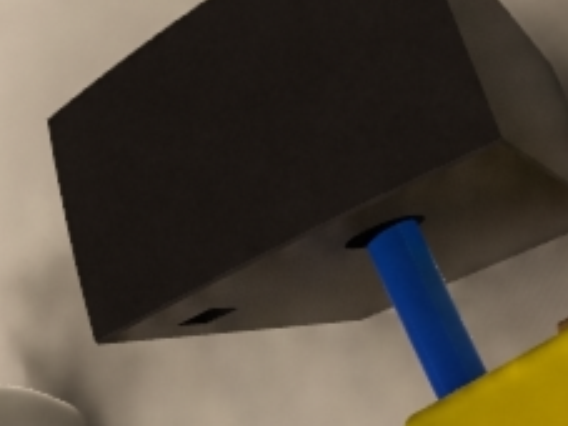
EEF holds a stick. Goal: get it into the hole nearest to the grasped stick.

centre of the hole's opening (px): [384, 232]
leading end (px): [391, 233]
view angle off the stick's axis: 75 degrees
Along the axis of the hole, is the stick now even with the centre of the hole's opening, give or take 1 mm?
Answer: yes
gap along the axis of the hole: 0.6 mm
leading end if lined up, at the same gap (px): [386, 236]
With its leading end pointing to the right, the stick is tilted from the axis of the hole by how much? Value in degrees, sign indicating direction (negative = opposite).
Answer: -6
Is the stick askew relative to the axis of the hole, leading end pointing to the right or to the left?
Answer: left
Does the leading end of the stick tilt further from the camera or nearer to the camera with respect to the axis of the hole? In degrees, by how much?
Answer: further, 2 degrees
